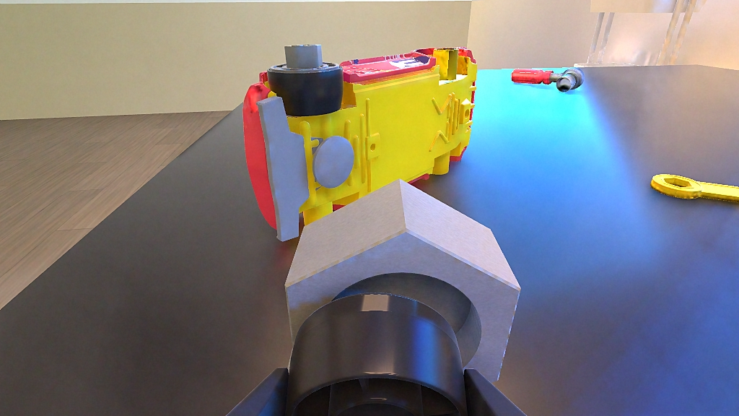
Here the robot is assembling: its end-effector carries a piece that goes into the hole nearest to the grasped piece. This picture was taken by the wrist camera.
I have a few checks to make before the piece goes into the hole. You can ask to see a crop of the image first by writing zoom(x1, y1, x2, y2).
zoom(260, 56, 620, 416)
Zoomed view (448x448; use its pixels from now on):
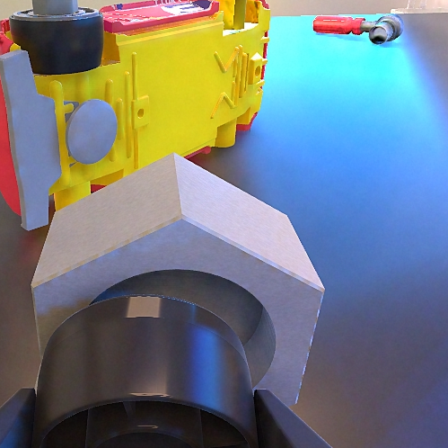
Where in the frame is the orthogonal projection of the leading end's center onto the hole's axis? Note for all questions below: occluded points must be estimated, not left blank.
(174, 364)
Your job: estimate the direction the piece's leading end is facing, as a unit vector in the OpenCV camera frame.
[0.01, -0.53, 0.85]
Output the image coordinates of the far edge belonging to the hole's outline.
(174, 416)
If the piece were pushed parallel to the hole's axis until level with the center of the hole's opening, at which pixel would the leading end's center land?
(144, 350)
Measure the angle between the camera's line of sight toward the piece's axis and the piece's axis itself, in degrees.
52.8
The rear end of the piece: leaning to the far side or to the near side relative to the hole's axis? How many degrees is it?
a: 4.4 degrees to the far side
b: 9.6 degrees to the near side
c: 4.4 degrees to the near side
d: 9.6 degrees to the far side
a
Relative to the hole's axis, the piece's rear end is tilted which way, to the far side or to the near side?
far side
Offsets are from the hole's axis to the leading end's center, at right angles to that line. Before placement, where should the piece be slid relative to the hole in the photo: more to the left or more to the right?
It should be slid more to the right.
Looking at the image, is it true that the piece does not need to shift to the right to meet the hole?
No
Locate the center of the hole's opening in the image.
(173, 350)
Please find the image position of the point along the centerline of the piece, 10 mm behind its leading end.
(144, 403)
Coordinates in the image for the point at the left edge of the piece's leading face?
(45, 366)
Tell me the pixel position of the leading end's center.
(144, 364)
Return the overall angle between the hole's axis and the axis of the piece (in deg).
4.4
